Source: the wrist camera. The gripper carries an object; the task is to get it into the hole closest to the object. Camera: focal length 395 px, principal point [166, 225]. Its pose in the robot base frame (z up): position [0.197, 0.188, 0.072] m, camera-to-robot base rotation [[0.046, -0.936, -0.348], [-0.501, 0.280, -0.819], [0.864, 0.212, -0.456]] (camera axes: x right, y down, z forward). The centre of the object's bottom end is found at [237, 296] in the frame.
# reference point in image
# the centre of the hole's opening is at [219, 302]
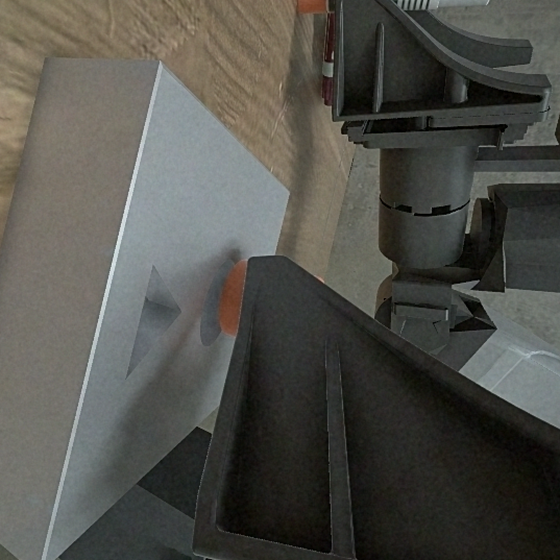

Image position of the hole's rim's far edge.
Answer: [231, 305]
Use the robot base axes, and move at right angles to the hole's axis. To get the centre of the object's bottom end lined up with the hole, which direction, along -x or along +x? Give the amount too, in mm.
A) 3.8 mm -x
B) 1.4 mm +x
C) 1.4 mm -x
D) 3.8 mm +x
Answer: C
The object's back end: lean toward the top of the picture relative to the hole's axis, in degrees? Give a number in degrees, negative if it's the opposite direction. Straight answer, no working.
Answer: 1
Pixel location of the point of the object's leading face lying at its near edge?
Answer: [222, 291]
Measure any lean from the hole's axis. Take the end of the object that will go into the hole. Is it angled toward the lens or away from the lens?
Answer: Away from the lens
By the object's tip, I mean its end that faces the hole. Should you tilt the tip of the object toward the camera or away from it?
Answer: toward
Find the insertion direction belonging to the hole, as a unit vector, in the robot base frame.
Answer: [0.00, 0.00, -1.00]
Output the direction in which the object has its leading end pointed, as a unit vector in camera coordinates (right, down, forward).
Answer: [-0.81, -0.17, 0.57]
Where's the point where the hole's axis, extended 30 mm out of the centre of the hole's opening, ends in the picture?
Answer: [307, 331]
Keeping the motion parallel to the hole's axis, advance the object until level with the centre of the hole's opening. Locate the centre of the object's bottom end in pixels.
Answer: [225, 293]
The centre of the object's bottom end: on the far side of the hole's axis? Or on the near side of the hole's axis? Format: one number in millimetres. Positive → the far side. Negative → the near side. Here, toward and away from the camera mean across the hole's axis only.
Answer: 3.7
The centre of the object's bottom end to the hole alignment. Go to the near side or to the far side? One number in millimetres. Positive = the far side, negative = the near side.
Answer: -3.7
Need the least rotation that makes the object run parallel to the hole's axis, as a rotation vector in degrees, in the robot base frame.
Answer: [6, -5, 0]
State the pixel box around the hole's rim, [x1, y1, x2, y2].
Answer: [200, 259, 236, 346]
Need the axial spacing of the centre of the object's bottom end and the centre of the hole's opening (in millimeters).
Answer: 4.5 mm
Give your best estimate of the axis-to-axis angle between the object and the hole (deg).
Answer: 8 deg
